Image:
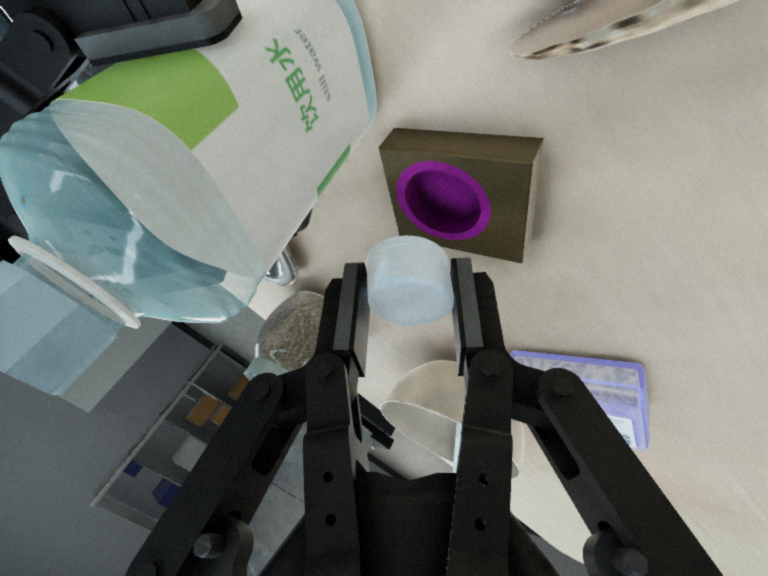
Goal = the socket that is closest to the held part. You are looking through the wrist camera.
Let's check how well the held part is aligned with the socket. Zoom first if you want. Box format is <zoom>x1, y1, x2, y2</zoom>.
<zoom>310, 130, 560, 380</zoom>
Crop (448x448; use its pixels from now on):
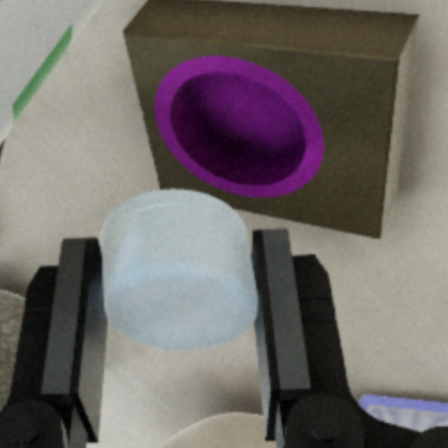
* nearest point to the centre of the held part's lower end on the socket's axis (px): [172, 239]
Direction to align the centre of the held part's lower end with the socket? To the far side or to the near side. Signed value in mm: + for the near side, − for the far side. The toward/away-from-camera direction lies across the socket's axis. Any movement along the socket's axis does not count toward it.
-0.5
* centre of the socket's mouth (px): [235, 132]
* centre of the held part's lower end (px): [173, 239]
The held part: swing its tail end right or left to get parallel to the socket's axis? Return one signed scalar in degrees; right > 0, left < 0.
-22.9
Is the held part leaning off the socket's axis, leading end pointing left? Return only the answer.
yes
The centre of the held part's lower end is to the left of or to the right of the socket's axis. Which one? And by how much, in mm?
0.2 mm right
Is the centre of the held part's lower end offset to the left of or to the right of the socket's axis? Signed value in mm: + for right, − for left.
0.2
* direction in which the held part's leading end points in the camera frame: [0.04, -0.81, 0.59]
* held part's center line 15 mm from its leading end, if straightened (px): [143, 290]
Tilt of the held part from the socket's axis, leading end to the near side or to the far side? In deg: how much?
9.5 degrees to the far side
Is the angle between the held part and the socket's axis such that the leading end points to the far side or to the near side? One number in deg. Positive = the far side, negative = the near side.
9.5
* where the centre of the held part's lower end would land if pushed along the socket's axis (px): [236, 132]
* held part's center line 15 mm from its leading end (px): [173, 294]
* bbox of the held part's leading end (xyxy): [100, 188, 246, 281]
